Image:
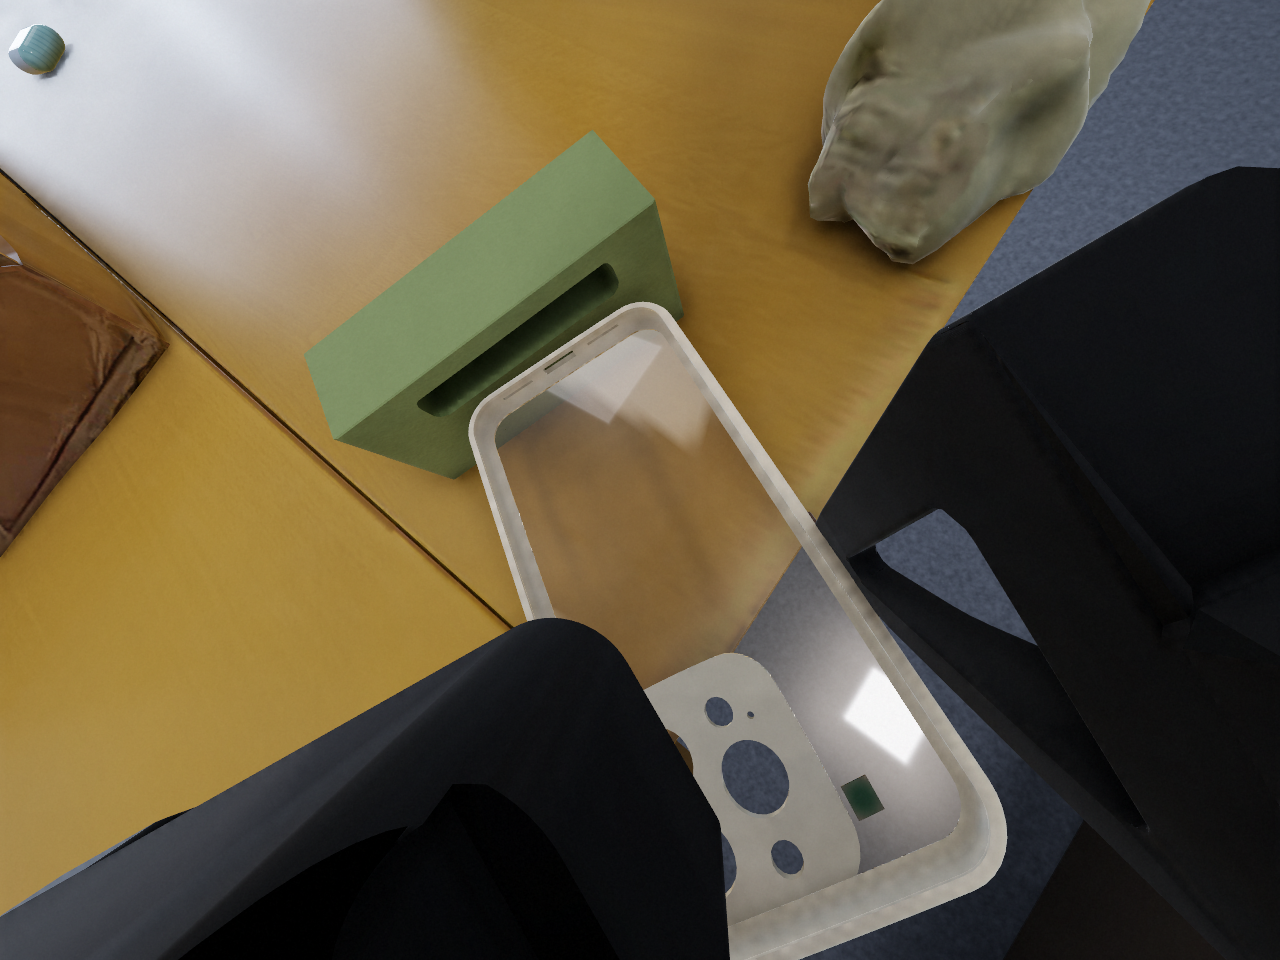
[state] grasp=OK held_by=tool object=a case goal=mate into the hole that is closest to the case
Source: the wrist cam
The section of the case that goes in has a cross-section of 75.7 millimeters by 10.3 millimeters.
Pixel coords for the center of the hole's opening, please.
(519, 345)

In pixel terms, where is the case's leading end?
(557, 358)

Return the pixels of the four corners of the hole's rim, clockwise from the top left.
(412, 405), (609, 259), (622, 288), (442, 420)

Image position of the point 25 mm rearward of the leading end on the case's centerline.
(584, 415)

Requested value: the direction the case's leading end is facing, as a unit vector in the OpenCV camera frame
[-0.42, -0.81, 0.40]

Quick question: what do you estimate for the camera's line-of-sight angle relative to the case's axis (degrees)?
46.9

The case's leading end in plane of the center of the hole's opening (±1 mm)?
no

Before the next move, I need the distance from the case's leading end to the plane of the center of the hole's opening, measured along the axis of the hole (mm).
12

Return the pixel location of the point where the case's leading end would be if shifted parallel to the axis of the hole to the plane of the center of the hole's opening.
(541, 333)

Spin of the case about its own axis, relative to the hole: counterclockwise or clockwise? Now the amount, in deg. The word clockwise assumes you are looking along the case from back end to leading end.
1.3° counterclockwise

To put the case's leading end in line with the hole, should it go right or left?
left

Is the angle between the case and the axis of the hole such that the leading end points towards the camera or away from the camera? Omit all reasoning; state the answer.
away

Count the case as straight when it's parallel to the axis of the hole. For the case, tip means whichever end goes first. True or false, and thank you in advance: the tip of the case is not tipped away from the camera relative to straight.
False

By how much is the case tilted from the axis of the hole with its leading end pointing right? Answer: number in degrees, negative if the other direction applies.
5.0

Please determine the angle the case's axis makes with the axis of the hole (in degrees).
6.8
